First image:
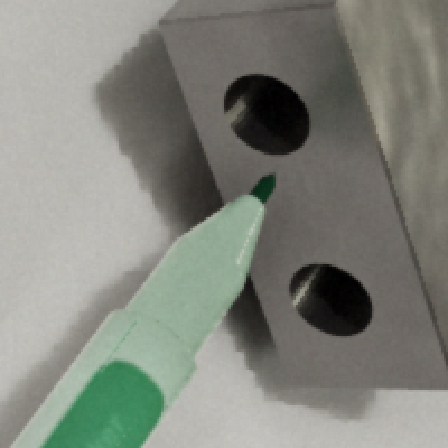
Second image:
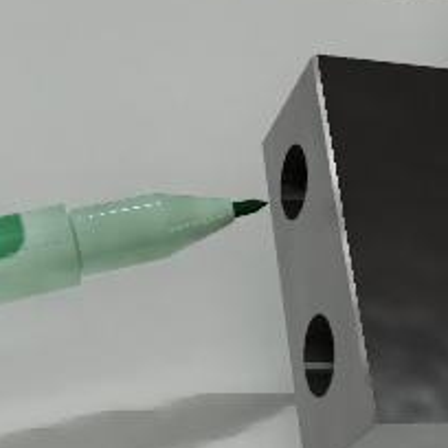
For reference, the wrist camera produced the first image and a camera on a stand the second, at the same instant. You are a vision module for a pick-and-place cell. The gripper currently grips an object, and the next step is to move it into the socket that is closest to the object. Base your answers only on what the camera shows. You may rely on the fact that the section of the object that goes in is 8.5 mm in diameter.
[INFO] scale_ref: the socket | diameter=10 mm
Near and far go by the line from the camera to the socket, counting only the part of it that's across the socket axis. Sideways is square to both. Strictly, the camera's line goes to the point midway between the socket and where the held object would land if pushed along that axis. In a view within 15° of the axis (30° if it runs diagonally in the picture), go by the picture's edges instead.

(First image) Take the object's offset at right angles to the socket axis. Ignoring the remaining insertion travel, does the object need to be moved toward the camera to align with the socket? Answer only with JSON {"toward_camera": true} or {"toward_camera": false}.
{"toward_camera": true}

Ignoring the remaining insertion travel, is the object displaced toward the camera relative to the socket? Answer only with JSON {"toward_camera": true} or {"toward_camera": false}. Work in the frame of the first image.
{"toward_camera": false}

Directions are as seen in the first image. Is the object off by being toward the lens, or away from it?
Away from the lens, 1.5 mm.

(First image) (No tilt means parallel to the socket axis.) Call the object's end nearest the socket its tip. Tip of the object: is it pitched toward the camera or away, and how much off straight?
Toward, 15°

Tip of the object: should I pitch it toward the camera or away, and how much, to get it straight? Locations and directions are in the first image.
Away, 15°

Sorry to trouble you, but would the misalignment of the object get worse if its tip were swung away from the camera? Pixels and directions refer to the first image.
No

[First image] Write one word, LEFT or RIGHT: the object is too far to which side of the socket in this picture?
RIGHT

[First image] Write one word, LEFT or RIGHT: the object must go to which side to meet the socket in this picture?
LEFT

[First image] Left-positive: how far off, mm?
-4.4 mm
